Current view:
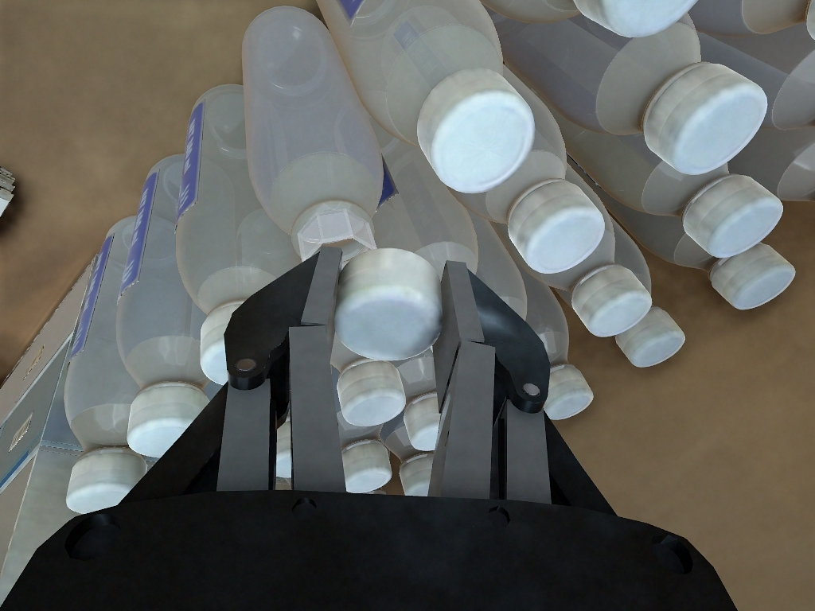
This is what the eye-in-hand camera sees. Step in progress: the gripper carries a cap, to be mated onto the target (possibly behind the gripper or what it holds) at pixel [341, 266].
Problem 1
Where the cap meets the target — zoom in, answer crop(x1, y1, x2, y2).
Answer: crop(250, 110, 520, 380)
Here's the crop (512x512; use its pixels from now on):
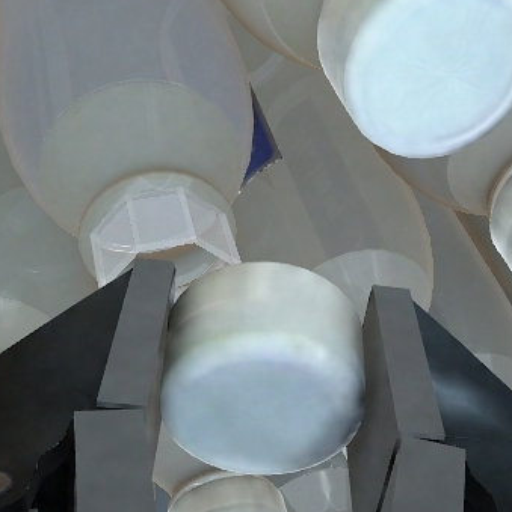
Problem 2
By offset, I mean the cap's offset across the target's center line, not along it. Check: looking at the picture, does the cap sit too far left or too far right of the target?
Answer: Too far right
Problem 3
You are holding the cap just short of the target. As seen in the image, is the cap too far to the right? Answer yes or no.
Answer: Yes
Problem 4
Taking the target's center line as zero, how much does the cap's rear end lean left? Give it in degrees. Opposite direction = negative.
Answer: 14
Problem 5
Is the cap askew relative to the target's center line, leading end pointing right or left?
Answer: right
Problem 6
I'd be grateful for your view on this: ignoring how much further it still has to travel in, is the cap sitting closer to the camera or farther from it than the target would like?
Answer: closer
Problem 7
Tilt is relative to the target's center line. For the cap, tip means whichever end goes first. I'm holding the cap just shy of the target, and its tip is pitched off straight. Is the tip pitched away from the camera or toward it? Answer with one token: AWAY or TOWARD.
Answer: AWAY
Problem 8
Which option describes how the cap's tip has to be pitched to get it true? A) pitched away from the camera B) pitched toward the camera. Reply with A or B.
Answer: B
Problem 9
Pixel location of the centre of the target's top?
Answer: (173, 295)
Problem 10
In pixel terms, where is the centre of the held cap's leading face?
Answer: (264, 335)
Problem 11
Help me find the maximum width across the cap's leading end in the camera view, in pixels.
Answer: 196 px
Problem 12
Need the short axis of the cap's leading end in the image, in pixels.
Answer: 140 px
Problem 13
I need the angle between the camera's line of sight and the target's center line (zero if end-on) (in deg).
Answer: 42°
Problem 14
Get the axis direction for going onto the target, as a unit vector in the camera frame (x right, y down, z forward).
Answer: [-0.25, -0.72, 0.65]
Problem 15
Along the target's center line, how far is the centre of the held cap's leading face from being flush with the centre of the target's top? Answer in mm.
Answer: 16.8 mm
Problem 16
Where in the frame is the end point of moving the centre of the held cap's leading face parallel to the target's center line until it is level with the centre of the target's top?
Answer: (242, 270)
